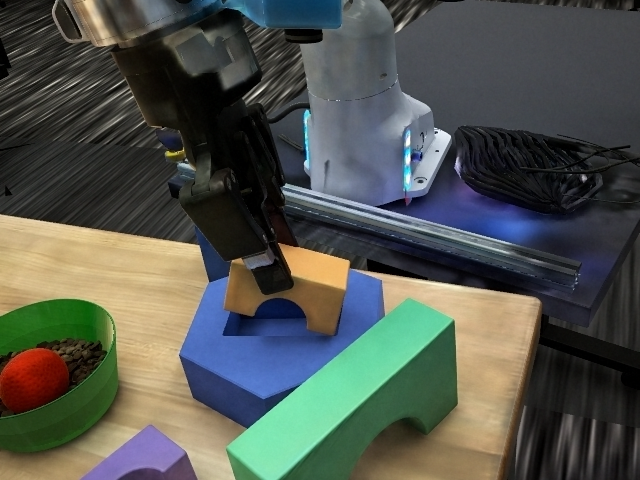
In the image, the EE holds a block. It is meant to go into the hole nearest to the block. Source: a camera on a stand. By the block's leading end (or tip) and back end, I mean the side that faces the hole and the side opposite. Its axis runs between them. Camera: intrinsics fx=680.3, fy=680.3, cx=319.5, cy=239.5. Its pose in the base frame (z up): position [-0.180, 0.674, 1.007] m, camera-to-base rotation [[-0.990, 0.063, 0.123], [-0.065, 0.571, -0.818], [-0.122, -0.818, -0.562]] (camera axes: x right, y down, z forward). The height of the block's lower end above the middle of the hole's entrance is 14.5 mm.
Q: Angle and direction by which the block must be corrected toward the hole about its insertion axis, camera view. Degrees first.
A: 2° clockwise

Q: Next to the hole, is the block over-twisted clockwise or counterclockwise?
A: counterclockwise

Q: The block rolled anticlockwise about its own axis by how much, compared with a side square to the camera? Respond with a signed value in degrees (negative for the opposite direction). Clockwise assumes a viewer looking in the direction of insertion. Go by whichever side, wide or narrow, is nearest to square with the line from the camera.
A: +1

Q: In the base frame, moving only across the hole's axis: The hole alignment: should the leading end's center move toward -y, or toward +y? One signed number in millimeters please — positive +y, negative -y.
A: -9

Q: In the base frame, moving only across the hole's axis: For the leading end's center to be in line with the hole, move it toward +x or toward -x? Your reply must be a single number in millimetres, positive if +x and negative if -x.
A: +2

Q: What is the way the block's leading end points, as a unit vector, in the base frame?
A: [0.34, 0.10, -0.94]

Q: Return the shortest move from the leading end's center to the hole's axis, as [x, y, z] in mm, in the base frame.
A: [2.0, -9.1, 0.0]

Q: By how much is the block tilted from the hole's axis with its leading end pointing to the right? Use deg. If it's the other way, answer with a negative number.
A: -21

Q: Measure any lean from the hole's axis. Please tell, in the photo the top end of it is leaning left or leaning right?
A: right

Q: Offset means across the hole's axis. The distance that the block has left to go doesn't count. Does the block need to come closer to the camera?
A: No.

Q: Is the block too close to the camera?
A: Yes.

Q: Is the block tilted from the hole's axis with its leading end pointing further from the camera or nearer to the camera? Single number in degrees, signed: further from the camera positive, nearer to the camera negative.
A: -1
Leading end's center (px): [282, 307]
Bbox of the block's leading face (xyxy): [222, 280, 337, 337]
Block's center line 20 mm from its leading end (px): [288, 284]
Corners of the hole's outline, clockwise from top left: [235, 296], [344, 294], [338, 335], [221, 336]
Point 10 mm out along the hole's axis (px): [282, 304]
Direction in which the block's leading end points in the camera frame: [-0.23, 0.84, 0.49]
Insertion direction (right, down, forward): [0.12, 0.82, 0.56]
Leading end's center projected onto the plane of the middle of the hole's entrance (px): [285, 323]
